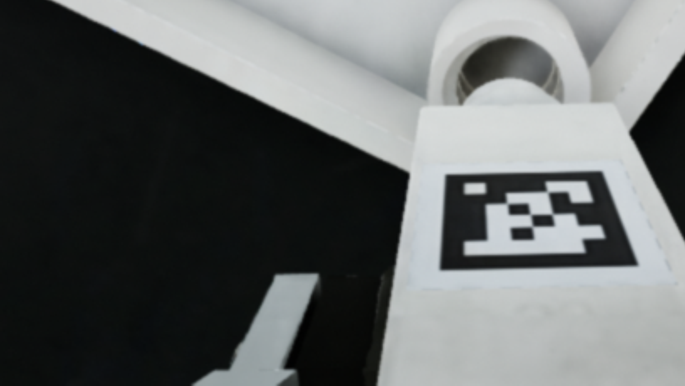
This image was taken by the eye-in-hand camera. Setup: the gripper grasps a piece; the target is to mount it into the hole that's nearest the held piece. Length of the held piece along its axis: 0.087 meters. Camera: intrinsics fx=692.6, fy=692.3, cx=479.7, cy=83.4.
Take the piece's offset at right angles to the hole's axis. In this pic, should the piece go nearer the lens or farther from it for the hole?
Nearer
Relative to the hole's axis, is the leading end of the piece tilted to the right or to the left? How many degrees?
left, 1.0°
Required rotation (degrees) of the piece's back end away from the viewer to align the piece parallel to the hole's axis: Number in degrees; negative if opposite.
0.9
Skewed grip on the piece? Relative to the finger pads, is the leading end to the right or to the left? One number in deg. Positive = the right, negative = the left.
-1.1
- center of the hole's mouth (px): [505, 92]
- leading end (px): [508, 123]
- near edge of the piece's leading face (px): [503, 76]
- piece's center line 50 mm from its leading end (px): [530, 283]
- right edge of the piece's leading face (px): [558, 118]
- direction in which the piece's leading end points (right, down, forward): [-0.02, -0.36, 0.93]
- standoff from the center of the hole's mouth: 1.9 mm
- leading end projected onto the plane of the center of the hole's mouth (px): [507, 119]
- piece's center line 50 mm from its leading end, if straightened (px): [523, 289]
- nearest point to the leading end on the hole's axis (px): [505, 96]
